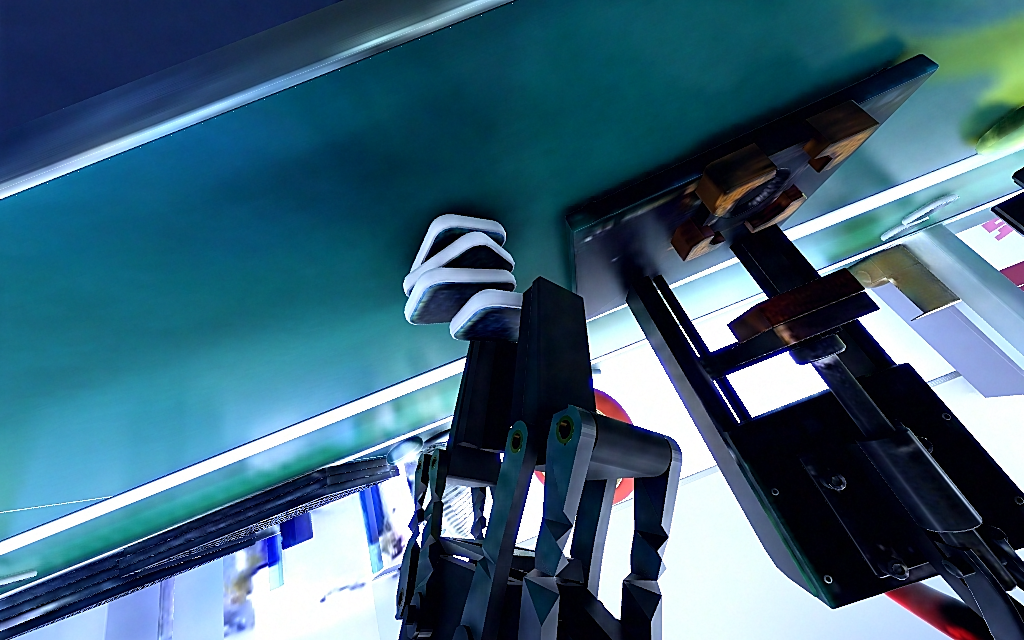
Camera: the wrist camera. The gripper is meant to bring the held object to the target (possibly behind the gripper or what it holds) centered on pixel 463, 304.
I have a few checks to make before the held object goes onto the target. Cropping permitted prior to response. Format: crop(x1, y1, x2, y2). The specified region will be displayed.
crop(310, 160, 640, 490)
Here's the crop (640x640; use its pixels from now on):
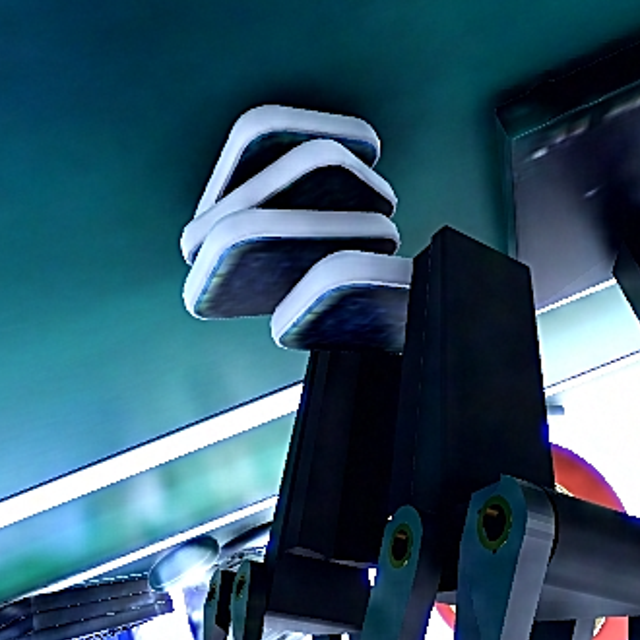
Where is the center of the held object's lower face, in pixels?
(381, 284)
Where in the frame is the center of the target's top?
(298, 280)
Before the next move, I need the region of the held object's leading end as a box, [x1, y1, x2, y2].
[276, 241, 486, 316]
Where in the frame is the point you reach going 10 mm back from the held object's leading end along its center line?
(388, 322)
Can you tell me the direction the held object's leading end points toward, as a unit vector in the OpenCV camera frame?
[-0.17, -0.90, 0.39]
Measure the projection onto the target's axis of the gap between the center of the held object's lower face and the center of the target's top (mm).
8.4 mm
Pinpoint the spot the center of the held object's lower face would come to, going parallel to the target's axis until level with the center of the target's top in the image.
(369, 255)
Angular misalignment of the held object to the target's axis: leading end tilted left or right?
right
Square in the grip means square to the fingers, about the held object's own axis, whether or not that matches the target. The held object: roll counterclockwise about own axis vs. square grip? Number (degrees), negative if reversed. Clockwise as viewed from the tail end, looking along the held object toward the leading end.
0.5
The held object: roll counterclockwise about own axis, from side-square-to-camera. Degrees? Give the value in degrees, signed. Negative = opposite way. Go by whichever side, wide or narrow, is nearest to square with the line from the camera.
-35.3
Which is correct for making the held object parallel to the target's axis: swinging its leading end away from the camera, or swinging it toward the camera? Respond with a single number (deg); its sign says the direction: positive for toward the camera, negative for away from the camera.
1.2
